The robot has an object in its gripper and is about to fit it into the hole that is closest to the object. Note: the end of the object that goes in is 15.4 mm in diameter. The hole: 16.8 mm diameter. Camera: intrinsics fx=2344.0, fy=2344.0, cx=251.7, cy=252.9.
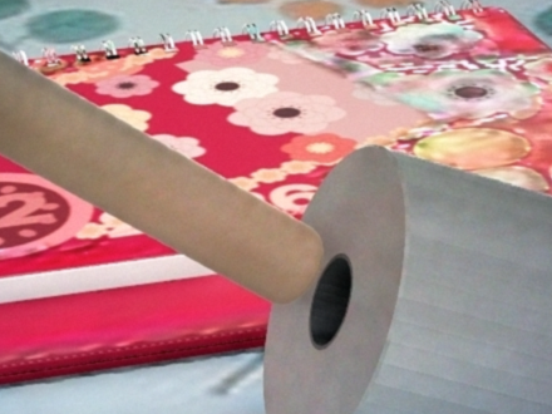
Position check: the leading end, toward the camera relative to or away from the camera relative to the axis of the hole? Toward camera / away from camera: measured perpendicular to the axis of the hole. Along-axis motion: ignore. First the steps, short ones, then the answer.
Leading end at (309, 275), hole at (330, 301)
Gap along the axis ≈ 7.9 mm
Pushed straight in, it lands at (347, 285)
Its miss has a component of 12.5 px toward the camera
Scale that way ≈ 2.05 px/mm
Offset = 12.5 / 2.05 = 6.1 mm
So: Toward
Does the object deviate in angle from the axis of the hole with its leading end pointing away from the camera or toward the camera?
Away
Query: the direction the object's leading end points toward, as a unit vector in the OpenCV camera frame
[0.79, 0.44, 0.43]
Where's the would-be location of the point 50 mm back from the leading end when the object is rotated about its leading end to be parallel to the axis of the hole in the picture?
(50, 205)
